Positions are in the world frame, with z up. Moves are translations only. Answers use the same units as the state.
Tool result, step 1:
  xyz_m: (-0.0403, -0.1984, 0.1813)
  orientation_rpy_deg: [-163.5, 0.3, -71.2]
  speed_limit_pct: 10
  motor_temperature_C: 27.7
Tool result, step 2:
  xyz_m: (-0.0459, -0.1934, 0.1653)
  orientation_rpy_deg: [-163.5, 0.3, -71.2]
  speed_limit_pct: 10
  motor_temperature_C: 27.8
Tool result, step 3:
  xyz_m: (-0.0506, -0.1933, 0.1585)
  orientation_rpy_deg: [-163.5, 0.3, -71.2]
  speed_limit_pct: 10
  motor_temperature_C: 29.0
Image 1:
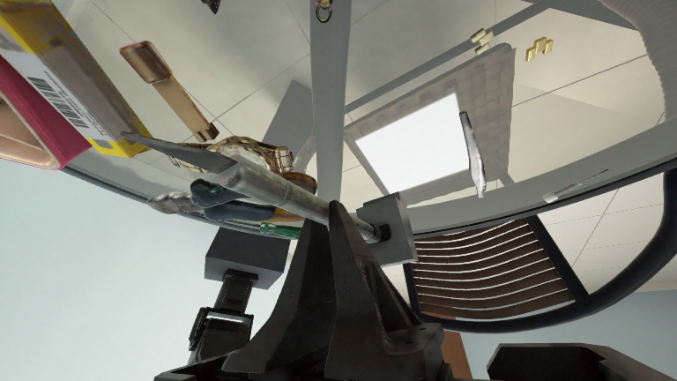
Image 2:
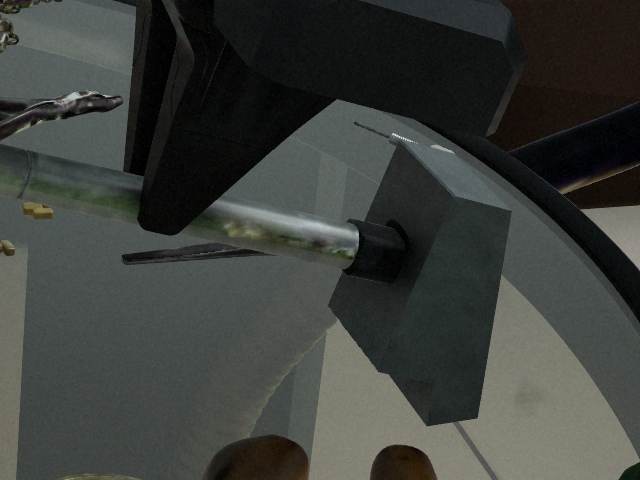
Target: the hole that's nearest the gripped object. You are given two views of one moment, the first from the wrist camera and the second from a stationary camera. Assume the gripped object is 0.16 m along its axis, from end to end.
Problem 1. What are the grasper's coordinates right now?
(-0.0506, -0.1933, 0.1585)

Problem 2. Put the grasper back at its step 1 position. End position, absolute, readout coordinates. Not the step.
(-0.0403, -0.1984, 0.1813)
